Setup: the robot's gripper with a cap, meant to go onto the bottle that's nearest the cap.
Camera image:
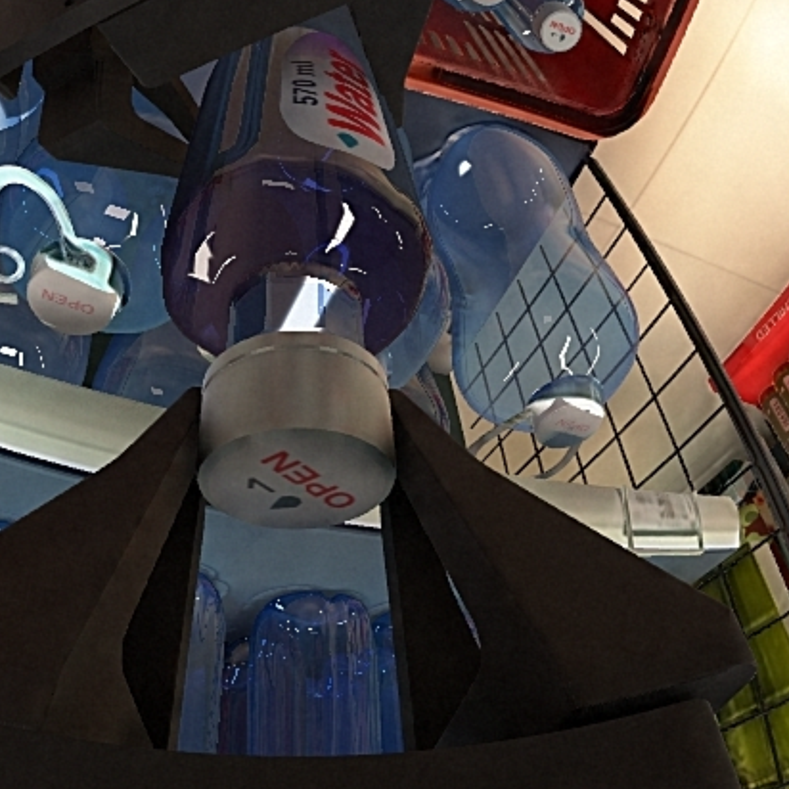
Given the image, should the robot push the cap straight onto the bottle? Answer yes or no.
No. Shift the cap 2 mm further from the camera. Then guide it straight on.
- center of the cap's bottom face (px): [295, 392]
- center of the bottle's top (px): [296, 377]
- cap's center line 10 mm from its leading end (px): [295, 439]

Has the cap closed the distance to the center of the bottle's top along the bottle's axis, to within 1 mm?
no
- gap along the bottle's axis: 5 mm
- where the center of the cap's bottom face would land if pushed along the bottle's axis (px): [294, 370]
